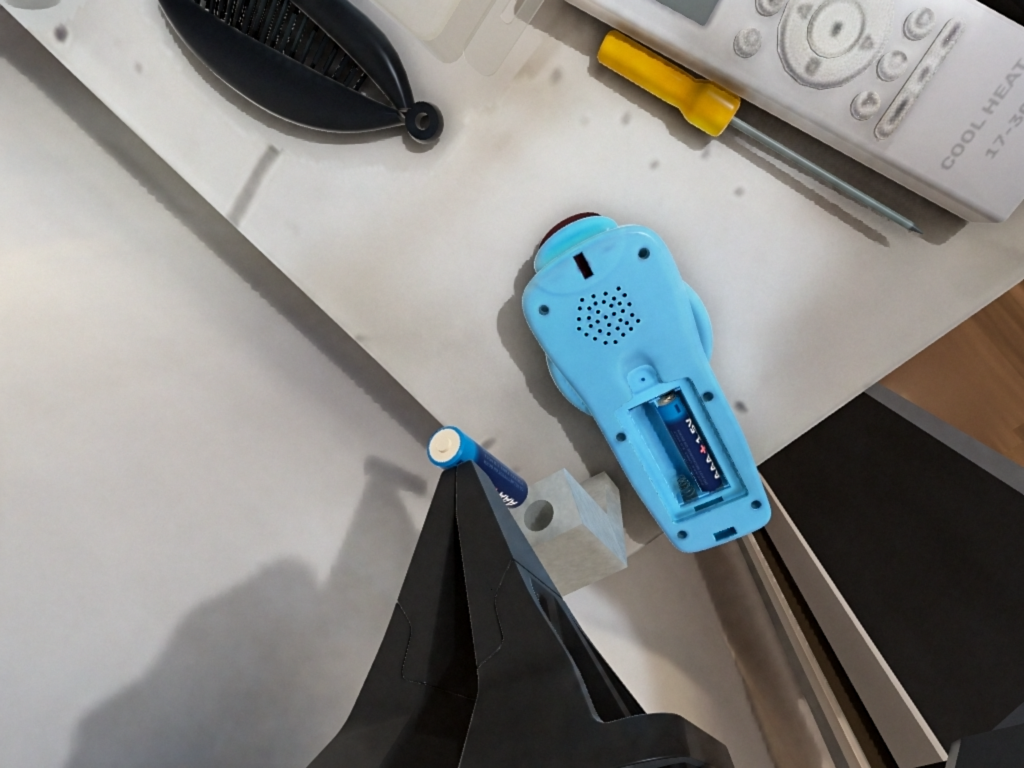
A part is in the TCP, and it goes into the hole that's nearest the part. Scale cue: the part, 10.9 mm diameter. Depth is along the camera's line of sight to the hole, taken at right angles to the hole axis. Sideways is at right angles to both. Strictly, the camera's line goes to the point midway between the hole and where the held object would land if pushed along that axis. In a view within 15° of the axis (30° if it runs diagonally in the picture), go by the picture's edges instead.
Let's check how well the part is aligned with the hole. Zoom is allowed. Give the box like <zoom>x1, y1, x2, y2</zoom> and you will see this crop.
<zoom>440, 410, 610, 580</zoom>
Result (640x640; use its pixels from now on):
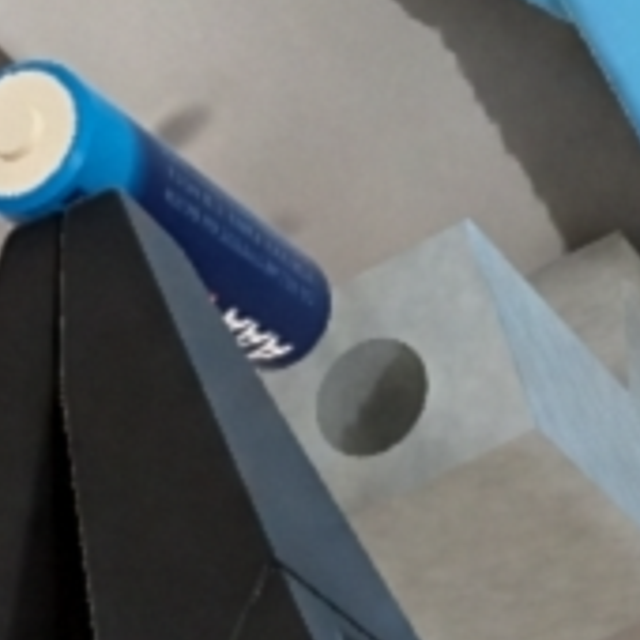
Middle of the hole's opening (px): [371, 396]
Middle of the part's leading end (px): [275, 310]
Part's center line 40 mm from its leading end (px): [56, 159]
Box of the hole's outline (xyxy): [316, 338, 427, 457]
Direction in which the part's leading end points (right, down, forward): [0.38, 0.43, 0.81]
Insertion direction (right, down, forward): [0.49, 0.57, 0.65]

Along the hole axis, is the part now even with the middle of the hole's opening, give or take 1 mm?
No
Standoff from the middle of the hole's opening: 23.1 mm
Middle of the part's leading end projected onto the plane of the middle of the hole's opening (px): [396, 416]

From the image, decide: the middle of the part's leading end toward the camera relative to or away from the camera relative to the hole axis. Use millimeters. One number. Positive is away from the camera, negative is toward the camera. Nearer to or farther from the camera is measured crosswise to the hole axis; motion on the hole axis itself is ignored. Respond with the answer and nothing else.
-3.7

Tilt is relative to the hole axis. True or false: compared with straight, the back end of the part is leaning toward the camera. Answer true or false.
true

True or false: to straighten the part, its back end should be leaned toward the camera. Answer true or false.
false

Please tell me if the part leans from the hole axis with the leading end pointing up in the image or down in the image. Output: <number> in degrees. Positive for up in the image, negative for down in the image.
3.1

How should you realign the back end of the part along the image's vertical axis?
Tilt it up
